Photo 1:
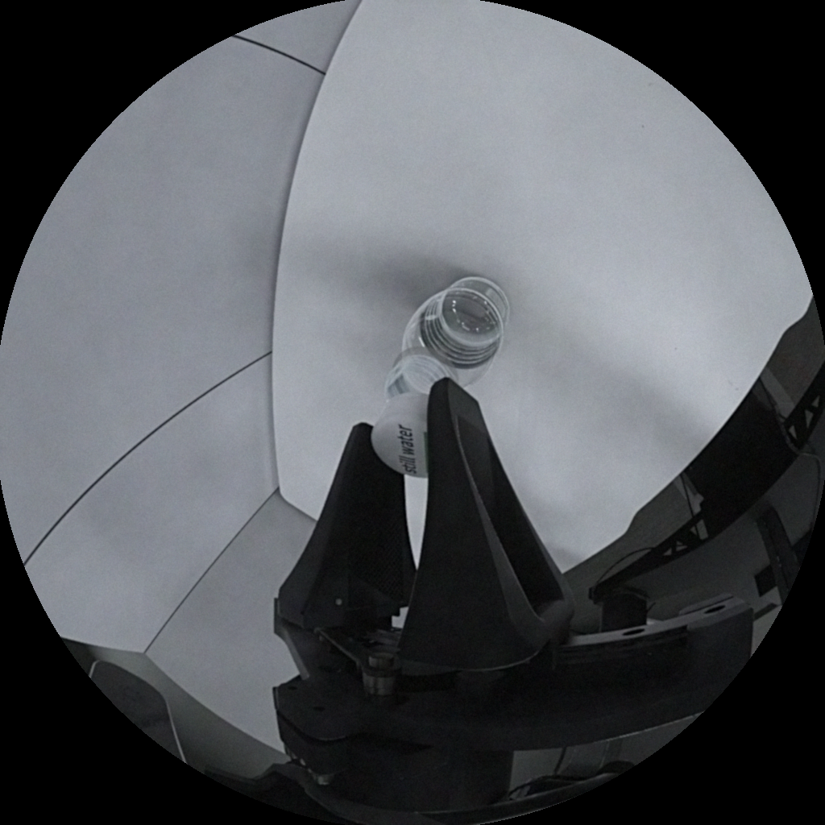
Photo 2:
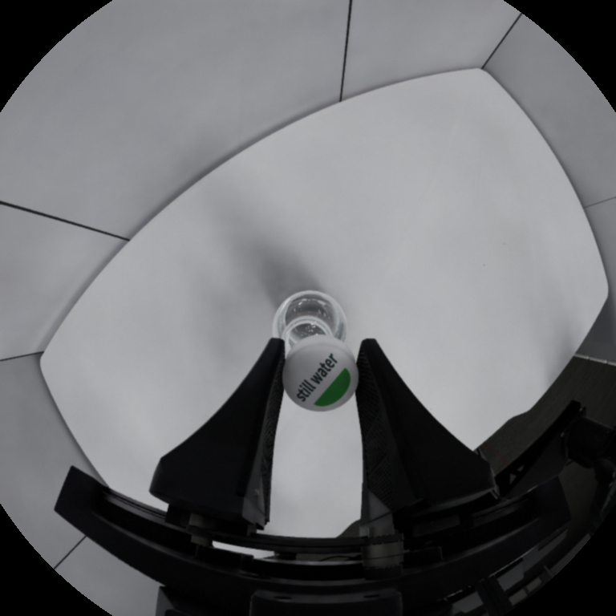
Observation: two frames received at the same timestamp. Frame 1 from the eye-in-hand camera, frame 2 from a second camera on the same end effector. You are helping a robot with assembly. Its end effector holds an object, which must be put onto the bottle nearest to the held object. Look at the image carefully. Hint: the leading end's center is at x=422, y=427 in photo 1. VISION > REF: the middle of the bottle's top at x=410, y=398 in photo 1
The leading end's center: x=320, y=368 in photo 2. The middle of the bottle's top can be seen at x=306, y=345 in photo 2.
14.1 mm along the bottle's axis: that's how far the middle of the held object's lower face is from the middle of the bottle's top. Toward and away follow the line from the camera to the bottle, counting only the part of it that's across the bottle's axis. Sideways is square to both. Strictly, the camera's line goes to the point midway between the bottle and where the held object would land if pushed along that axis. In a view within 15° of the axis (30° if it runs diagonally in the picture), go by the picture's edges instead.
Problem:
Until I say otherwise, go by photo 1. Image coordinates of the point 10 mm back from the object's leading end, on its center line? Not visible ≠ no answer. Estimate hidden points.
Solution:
x=414, y=446

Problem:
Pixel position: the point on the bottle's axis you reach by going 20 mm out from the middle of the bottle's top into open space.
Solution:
x=390, y=425

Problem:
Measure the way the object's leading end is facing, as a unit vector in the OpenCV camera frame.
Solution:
[0.27, -0.63, 0.73]

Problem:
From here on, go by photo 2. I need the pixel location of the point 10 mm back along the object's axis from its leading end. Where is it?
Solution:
x=320, y=378

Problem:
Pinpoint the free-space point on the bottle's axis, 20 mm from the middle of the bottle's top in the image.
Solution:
x=305, y=354

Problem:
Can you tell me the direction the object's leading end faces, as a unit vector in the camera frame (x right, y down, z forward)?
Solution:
[0.04, -0.17, 0.99]

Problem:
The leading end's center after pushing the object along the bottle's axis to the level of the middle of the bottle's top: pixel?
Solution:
x=319, y=361

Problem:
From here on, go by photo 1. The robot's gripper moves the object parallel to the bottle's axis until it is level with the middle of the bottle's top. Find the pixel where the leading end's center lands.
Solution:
x=433, y=407

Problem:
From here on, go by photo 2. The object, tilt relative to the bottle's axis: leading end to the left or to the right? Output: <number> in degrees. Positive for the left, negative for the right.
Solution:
-1

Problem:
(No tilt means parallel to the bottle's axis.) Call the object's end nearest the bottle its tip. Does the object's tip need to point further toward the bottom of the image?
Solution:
Yes

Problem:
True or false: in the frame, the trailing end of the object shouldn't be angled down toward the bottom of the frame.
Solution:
True

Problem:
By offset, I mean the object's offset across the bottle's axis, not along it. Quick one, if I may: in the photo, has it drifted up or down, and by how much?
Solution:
Down, 8 mm

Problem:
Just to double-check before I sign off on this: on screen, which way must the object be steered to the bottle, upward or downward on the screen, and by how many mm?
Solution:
Upward, 8 mm

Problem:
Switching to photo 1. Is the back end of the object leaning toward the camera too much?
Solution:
No

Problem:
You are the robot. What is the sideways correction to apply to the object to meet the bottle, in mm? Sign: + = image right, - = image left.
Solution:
-10 mm

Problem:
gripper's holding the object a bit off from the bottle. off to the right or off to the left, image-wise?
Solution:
to the right
